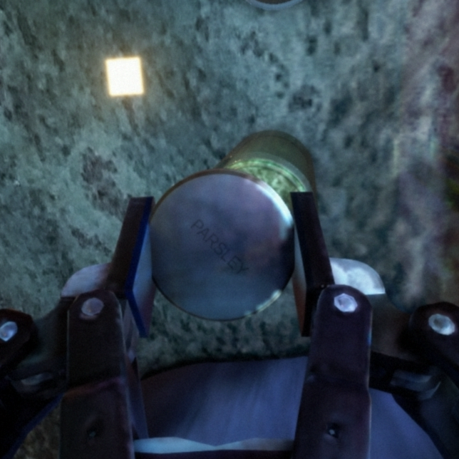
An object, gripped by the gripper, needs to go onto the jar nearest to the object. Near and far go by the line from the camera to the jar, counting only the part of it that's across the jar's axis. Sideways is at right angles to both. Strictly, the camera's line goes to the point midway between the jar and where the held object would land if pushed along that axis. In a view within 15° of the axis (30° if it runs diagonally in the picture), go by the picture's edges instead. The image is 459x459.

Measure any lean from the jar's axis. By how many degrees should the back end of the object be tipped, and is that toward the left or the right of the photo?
4°, toward the left.
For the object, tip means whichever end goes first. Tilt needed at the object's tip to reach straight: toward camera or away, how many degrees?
Toward, 12°
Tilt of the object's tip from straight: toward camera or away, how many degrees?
Away, 12°
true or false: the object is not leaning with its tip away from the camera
false
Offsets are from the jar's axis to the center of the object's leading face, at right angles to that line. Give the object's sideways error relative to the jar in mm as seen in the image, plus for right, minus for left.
-7 mm
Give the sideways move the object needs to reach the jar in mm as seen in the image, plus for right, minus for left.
+7 mm
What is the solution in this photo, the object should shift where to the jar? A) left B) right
B
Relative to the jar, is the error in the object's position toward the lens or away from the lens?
Away from the lens
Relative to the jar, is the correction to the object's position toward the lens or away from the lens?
Toward the lens
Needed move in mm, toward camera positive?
6 mm
